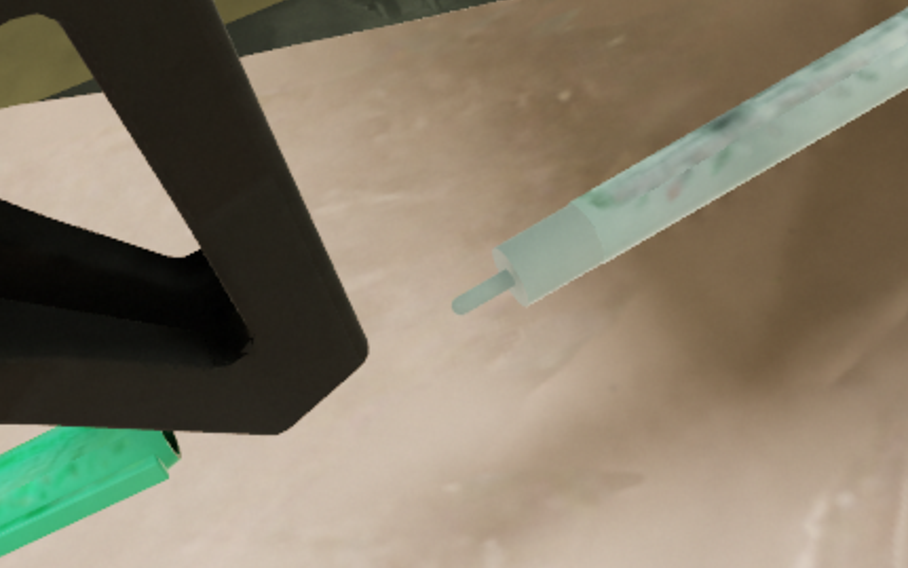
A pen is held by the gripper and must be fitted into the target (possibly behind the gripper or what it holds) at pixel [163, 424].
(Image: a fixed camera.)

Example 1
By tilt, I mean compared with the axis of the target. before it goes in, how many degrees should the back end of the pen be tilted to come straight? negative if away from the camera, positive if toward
+5°

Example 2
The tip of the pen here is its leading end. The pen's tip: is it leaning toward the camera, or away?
toward

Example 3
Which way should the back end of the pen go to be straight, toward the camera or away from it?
Toward the camera, by 5°.

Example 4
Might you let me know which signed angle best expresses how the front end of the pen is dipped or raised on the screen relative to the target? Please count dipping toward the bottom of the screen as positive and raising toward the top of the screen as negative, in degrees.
+4°

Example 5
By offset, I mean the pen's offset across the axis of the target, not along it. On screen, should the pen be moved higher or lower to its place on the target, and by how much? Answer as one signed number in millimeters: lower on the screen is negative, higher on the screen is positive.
+2.6 mm

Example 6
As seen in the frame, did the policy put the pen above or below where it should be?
Below
